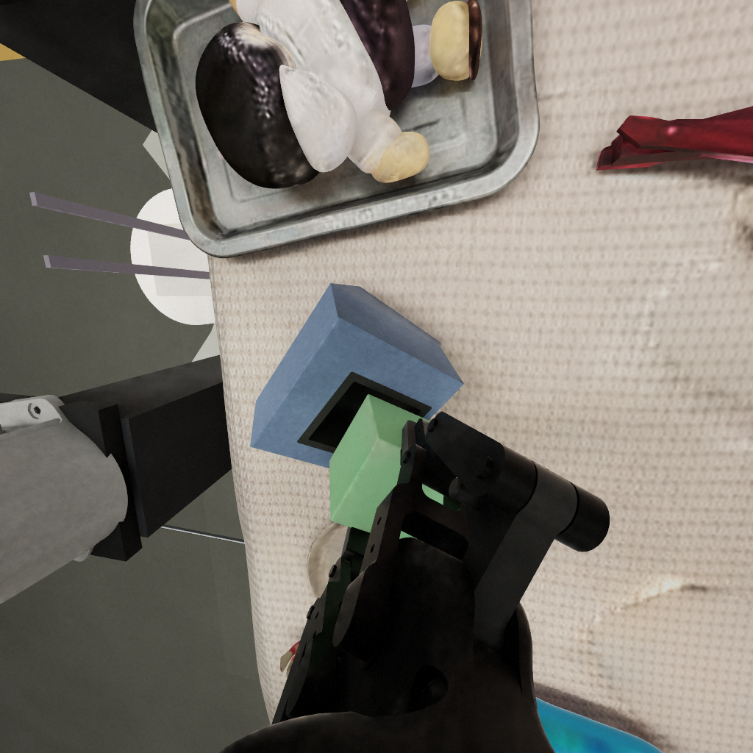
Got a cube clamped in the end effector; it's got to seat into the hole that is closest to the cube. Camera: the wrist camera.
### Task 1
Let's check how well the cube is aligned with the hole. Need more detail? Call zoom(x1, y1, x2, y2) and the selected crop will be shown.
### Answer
zoom(230, 370, 490, 630)
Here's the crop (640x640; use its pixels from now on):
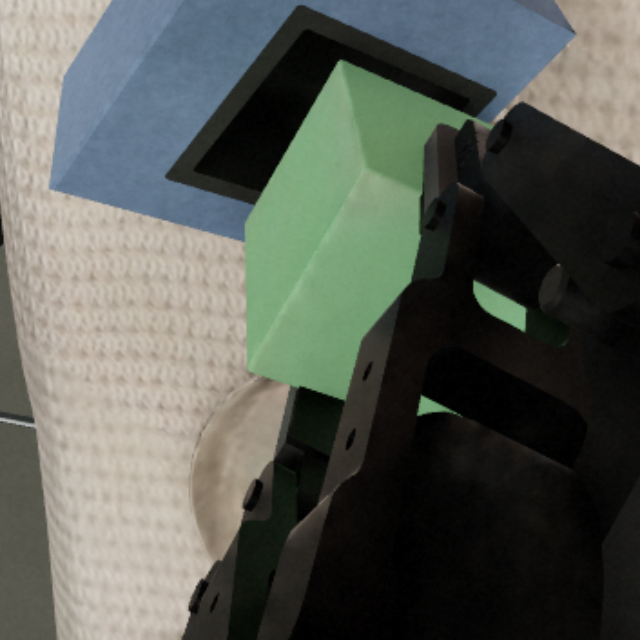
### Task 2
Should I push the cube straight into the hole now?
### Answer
No. Swing the cube's tail end 17° away from the viewer, pivoting on its leading end. Roll it 5° clockwise, as seen from its tail end. Move the cube 8.7 mm to the left and 7.0 mm toward the viewer. Then slide it straight in.
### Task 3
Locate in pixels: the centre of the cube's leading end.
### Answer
(380, 179)
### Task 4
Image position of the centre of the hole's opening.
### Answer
(333, 134)
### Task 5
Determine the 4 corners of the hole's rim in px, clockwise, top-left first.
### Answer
(304, 26), (472, 99), (356, 221), (192, 170)
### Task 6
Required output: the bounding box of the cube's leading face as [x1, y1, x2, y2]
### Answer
[243, 55, 517, 288]
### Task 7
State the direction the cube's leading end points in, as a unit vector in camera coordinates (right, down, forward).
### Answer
[-0.12, -0.36, 0.93]
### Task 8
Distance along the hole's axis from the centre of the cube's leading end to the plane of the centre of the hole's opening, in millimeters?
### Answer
11.9 mm
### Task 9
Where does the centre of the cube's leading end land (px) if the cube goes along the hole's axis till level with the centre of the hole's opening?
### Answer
(370, 144)
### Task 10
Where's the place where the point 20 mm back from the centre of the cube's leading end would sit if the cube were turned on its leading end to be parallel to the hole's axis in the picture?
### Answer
(398, 245)
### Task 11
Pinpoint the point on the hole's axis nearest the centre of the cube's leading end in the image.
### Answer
(341, 170)
